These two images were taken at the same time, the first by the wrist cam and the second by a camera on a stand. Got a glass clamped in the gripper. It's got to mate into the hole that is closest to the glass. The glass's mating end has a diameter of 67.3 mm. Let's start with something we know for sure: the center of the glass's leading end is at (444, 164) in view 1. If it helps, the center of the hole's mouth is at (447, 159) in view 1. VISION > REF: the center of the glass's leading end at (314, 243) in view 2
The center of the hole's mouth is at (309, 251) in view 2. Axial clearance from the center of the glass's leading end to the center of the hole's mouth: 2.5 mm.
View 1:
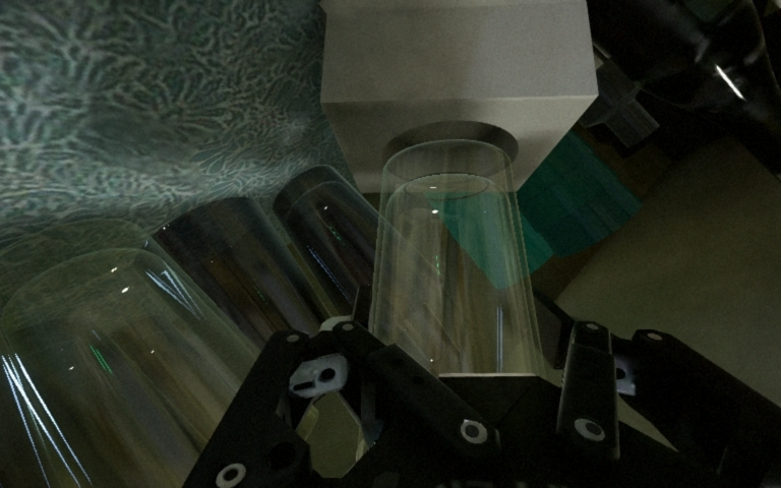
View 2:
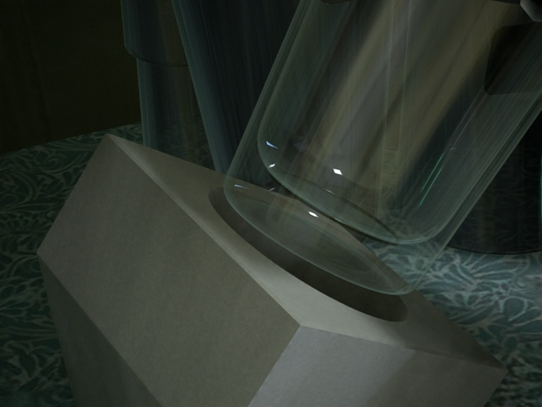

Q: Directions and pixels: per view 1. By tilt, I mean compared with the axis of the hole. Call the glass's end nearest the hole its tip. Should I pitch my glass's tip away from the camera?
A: Yes.

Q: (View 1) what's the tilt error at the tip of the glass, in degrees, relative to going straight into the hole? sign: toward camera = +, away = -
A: +4°

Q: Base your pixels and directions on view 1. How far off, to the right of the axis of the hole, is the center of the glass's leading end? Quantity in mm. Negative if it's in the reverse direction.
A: -1.6

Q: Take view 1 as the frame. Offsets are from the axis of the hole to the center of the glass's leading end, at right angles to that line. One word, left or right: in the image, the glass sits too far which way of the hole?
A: left

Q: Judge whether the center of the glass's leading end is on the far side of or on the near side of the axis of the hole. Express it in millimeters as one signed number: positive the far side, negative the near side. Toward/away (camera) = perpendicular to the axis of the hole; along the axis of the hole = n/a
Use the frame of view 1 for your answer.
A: +0.9

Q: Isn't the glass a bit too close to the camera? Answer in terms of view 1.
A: No
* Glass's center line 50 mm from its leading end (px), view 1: (447, 261)
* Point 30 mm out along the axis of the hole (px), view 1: (448, 215)
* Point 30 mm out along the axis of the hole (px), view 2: (364, 165)
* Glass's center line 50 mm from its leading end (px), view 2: (398, 91)
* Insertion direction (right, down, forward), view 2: [-0.52, 0.83, 0.20]
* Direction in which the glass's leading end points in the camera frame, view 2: [-0.47, 0.87, 0.17]
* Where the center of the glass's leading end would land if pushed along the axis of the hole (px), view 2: (309, 250)
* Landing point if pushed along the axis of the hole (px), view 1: (444, 160)
